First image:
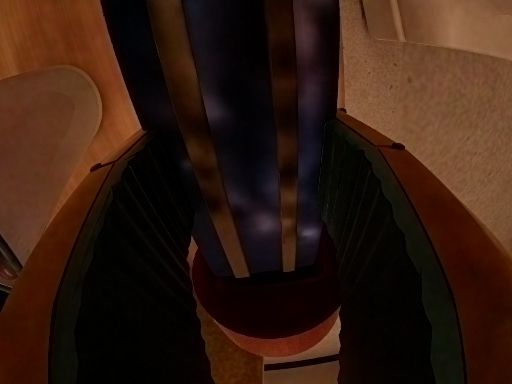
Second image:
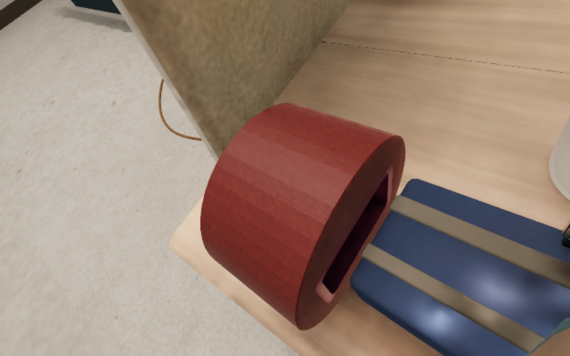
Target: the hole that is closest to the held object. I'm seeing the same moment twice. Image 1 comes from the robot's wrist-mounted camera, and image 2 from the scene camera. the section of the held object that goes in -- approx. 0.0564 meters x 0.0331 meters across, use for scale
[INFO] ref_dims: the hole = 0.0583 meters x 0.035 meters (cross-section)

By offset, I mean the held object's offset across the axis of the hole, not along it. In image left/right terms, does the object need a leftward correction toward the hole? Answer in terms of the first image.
No

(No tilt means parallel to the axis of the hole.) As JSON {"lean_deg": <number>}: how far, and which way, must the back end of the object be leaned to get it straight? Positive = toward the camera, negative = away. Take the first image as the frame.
{"lean_deg": -4}

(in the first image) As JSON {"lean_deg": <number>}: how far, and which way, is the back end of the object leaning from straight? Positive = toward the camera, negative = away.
{"lean_deg": 4}
